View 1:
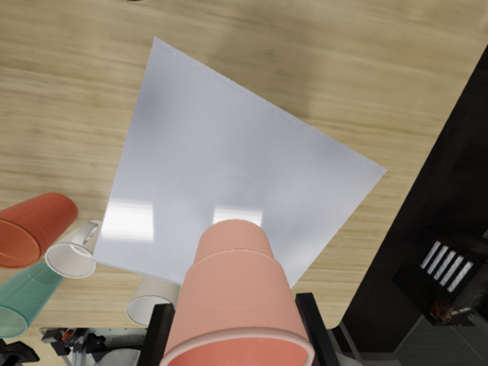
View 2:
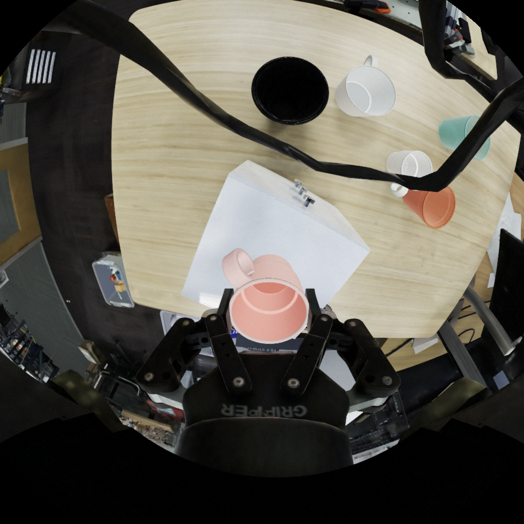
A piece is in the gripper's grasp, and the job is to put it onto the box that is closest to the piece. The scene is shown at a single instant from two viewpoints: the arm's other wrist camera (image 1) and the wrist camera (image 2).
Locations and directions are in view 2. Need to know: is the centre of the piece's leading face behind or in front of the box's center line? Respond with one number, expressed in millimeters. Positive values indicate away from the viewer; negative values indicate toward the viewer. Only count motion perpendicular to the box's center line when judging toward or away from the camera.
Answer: -11

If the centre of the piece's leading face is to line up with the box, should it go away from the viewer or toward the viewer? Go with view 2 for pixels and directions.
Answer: Away

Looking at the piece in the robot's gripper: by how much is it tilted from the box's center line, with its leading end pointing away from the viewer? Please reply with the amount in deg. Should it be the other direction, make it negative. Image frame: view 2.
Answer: 7

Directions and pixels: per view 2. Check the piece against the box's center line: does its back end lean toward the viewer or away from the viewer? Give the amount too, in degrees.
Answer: Toward, 7°
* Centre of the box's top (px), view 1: (233, 217)
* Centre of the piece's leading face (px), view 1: (233, 243)
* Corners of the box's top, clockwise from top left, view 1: (154, 35), (388, 169), (274, 310), (90, 261)
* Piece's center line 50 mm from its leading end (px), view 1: (237, 325)
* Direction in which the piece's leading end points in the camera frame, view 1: [-0.08, -0.51, 0.86]
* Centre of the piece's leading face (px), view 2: (270, 275)
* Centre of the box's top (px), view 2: (269, 275)
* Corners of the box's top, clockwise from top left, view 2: (228, 172), (371, 250), (294, 339), (180, 294)
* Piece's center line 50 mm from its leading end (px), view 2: (269, 303)
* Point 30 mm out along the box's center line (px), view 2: (268, 292)
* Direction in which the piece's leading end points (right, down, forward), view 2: [0.05, -0.41, 0.91]
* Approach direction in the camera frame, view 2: [0.05, -0.51, 0.86]
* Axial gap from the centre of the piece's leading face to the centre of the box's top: 16 mm
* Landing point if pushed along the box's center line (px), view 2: (270, 266)
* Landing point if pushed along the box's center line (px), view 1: (232, 229)

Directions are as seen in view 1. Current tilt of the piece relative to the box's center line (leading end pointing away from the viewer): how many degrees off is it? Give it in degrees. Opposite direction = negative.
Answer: -7

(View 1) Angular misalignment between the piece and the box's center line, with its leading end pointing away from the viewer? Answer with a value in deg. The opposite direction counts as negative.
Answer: -7
